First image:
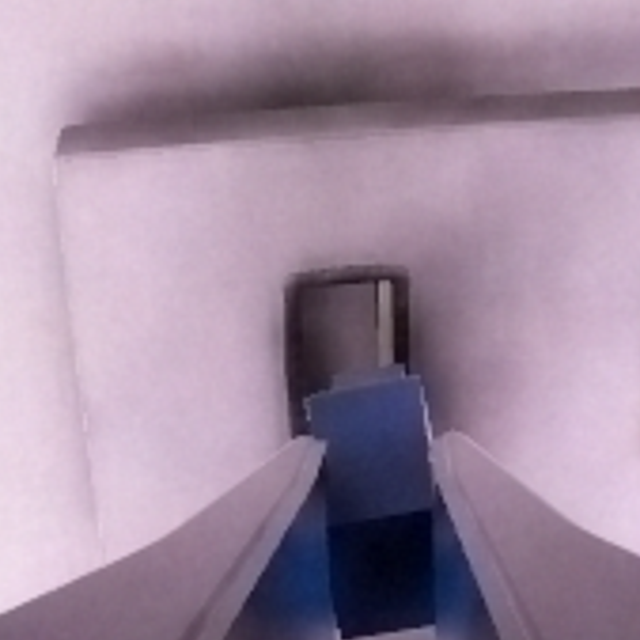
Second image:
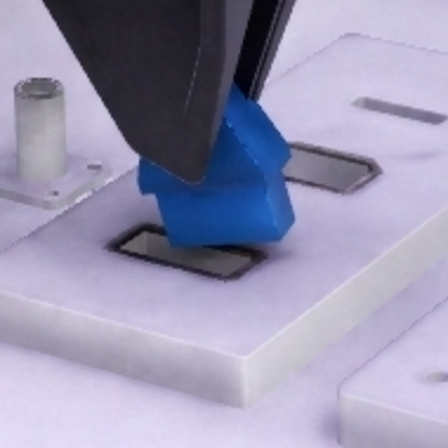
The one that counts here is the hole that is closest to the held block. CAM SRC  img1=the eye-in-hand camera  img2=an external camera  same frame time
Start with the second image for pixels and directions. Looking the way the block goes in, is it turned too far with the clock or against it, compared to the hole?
Against it

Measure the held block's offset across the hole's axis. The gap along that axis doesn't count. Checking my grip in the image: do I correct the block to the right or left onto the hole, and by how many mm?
Left, 7.2 mm

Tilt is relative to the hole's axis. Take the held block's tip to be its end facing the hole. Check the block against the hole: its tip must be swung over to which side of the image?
Left

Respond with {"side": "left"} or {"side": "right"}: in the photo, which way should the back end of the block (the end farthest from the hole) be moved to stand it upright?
{"side": "right"}

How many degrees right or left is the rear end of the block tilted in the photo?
14° left.

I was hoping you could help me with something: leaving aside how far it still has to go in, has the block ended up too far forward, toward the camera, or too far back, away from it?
forward

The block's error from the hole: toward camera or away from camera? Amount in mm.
Toward camera, 1.3 mm.

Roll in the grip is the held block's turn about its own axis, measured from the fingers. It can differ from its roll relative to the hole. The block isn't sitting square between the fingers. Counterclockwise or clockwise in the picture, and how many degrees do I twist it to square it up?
Clockwise, 9°
